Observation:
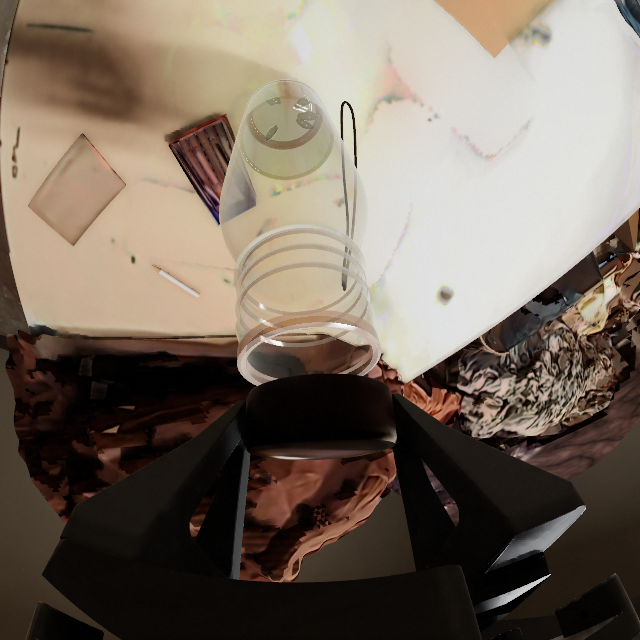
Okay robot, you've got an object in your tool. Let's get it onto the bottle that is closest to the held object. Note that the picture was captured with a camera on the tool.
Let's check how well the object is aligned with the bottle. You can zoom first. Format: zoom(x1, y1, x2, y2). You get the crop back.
zoom(110, 280, 410, 580)
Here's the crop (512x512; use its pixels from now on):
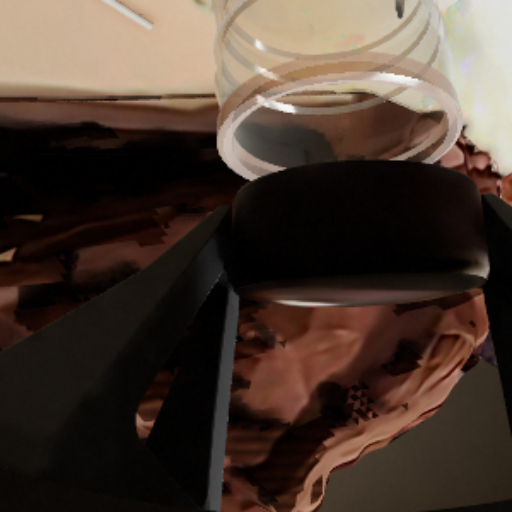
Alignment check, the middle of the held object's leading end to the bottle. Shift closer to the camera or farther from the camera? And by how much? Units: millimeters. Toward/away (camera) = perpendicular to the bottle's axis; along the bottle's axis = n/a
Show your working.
Leading end at [356, 203], bottle at [341, 146]
Gap along the axis ≈ 3.6 mm
Pushed straight on, it lands at [354, 188]
Its miss has a component of 43.0 px farther from the camera
Scale that way ≈ 2.03 px/mm
Offset = 43.0 / 2.03 = 21.2 mm
So: 21.2 mm closer
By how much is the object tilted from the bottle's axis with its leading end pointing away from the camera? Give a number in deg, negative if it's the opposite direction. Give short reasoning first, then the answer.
Leading end at [356, 203]
20 mm back along its center line: [361, 293]
If it were straight, that would be at [368, 291]
The difference has a component of 1.3 px farther from the camera
At about 0.93 px/mm, that's 1.3 / 0.93 = 1.4 mm
Its tail end leans asin(1.4 / 20) = 4° that way, so its leading end points closer to the camera
So: -4
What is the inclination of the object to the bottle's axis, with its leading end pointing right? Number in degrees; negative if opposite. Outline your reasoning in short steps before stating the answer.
Leading end at [356, 203]
20 mm back along its center line: [361, 293]
If it were straight, that would be at [368, 291]
The difference has a component of 7.2 px left
At about 4.85 px/mm, that's 7.2 / 4.85 = 1.5 mm
Its tail end leans asin(1.5 / 20) = 4° that way, so its leading end points right
So: 4
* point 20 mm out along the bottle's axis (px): [353, 249]
